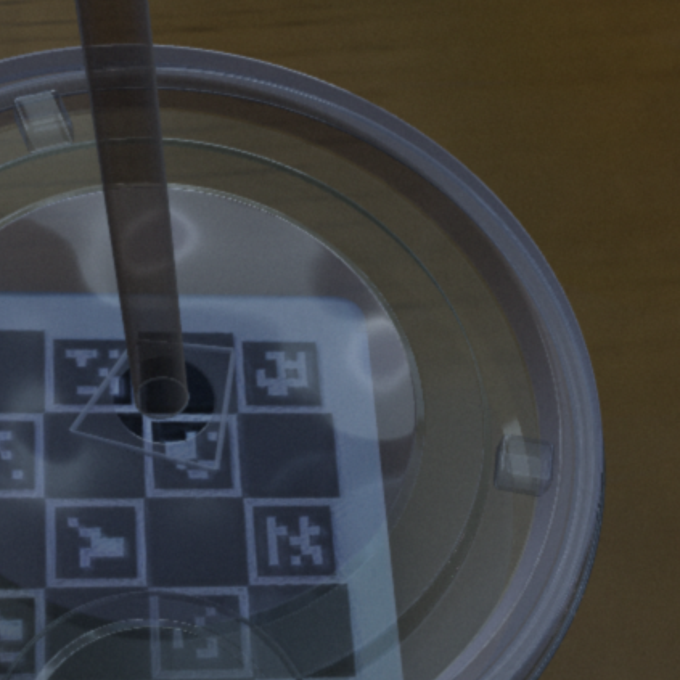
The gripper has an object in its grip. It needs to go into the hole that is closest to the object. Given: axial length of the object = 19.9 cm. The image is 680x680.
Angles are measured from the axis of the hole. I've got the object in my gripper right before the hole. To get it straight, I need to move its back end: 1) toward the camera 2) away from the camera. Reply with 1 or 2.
1
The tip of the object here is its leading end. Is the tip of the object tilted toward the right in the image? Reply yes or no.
yes
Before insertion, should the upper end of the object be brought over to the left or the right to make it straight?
right
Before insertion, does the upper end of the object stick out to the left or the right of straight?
left
